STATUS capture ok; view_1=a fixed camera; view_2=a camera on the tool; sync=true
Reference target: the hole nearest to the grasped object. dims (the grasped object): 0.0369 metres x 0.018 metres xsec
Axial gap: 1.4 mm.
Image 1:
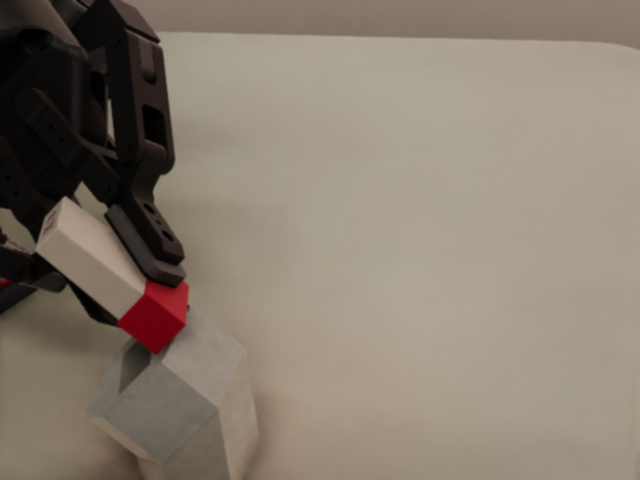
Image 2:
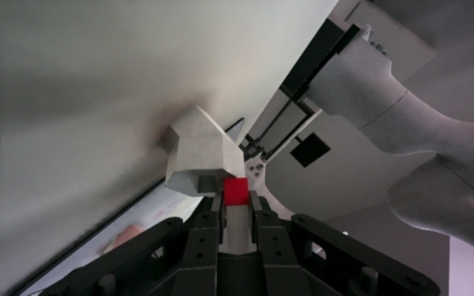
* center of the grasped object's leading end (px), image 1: (173, 320)

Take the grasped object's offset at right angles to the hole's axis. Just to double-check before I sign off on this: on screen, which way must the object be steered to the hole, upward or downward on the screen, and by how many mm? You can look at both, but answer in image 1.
Downward, 21.7 mm

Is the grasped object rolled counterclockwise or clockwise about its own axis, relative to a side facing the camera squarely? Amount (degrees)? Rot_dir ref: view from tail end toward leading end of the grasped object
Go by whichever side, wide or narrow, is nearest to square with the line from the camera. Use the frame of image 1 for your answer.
clockwise, 22°
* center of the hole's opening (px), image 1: (136, 359)

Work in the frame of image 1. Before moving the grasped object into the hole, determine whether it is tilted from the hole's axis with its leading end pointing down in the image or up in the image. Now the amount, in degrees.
up, 1°

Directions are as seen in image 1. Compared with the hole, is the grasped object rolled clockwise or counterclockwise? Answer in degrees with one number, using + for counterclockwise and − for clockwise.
-2

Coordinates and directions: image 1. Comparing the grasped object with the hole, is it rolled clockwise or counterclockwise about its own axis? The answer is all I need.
clockwise
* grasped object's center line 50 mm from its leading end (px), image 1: (77, 243)
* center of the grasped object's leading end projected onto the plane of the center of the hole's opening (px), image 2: (235, 184)

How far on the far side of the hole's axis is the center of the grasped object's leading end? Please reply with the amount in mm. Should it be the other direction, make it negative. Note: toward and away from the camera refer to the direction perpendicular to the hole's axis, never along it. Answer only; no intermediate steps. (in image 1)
-11.8
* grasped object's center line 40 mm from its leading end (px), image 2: (237, 238)

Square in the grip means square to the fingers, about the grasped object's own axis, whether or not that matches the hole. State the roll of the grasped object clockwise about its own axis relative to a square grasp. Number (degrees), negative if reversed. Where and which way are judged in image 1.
+1
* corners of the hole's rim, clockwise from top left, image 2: (188, 176), (214, 174), (218, 192), (197, 193)
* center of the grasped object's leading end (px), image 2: (235, 186)
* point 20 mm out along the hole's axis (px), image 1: (98, 329)
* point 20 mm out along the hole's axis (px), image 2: (204, 209)
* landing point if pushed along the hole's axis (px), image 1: (176, 322)
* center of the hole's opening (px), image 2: (205, 185)

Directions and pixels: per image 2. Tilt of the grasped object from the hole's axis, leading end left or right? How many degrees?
right, 1°
